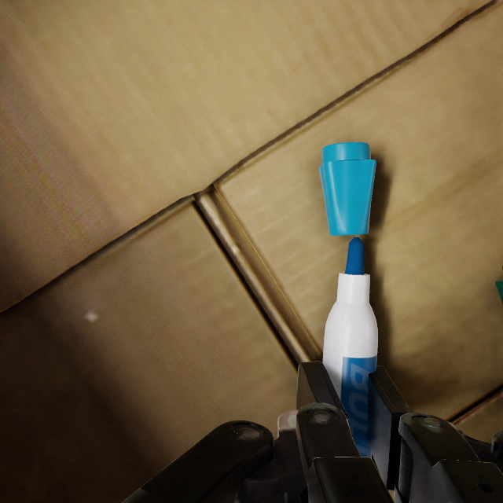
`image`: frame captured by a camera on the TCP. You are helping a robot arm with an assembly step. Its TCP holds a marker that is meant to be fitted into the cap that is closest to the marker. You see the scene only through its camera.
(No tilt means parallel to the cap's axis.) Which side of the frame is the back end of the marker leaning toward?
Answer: Left

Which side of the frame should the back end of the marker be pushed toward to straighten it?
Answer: Right

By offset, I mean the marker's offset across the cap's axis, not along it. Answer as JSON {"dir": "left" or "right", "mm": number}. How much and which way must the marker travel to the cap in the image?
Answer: {"dir": "left", "mm": 2.4}
